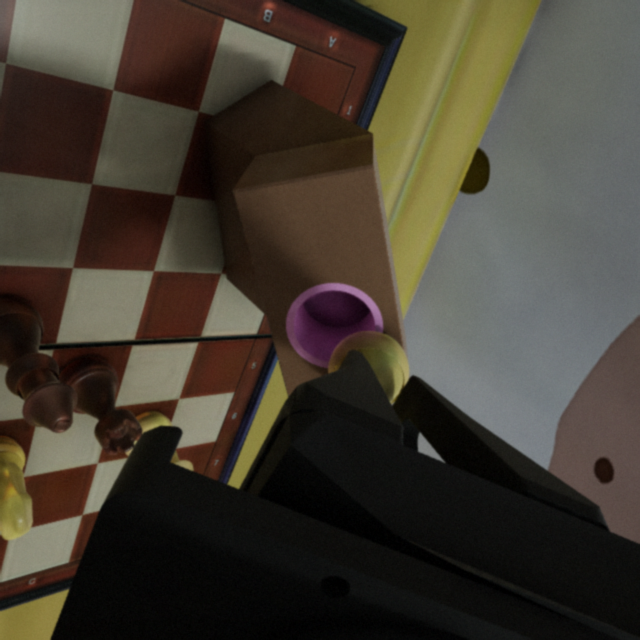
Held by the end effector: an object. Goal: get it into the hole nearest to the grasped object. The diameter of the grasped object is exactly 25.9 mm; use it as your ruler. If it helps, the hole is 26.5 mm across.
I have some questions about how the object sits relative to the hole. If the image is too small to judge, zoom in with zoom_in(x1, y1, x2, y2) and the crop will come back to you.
zoom_in(230, 240, 460, 470)
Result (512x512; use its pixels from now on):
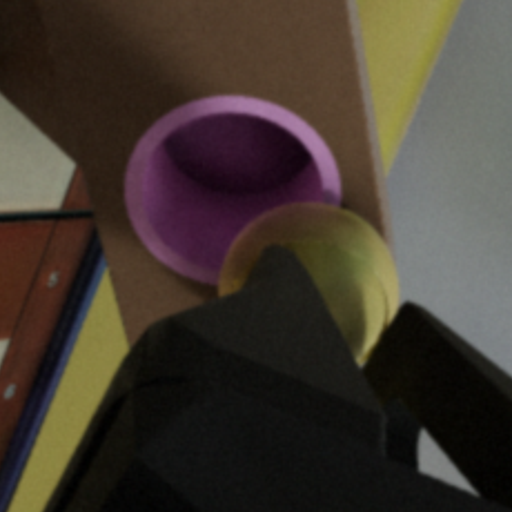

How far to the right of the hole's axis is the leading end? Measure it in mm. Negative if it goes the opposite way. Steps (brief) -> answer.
Leading end at (308, 274), hole at (232, 194)
Gap along the axis ≈ 3.4 mm
Pushed straight in, it lands at (309, 263)
Its miss has a component of 80.4 px right
Scale that way ≈ 6.79 px/mm
Offset = 80.4 / 6.79 = 11.8 mm
Answer: 11.8

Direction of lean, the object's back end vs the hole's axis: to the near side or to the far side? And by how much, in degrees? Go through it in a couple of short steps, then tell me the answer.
Leading end at (308, 274)
10 mm back along its center line: (307, 310)
If it were straight, that would be at (308, 312)
The difference has a component of 1.7 px to the near side
At about 5.98 px/mm, that's 1.7 / 5.98 = 0.3 mm
Its back end leans asin(0.3 / 10) = 2° that way, so its leading end points to the far side
Answer: 2° to the near side

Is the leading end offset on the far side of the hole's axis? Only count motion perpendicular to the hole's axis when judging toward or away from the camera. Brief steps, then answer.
Leading end at (308, 274), hole at (232, 194)
Gap along the axis ≈ 3.4 mm
Pushed straight in, it lands at (309, 263)
Its miss has a component of 63.8 px to the far side
Scale that way ≈ 5.89 px/mm
Offset = 63.8 / 5.89 = 10.8 mm
Answer: Yes
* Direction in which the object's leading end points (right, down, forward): [0.09, -0.44, 0.89]
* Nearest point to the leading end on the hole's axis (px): (231, 205)
